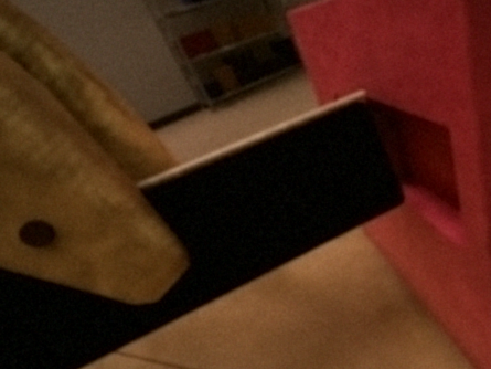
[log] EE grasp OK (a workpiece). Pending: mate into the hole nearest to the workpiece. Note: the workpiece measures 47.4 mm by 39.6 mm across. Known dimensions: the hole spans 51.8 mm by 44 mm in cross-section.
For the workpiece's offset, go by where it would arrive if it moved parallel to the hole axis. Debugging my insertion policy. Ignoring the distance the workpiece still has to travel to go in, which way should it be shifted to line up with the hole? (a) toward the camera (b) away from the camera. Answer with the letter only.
a
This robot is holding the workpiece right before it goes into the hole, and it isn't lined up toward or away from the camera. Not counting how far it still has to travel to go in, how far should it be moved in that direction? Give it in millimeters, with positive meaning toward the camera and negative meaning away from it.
+14 mm
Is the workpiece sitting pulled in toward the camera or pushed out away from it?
Pushed out away from the camera, 14 mm.
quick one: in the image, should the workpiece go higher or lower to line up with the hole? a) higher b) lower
b
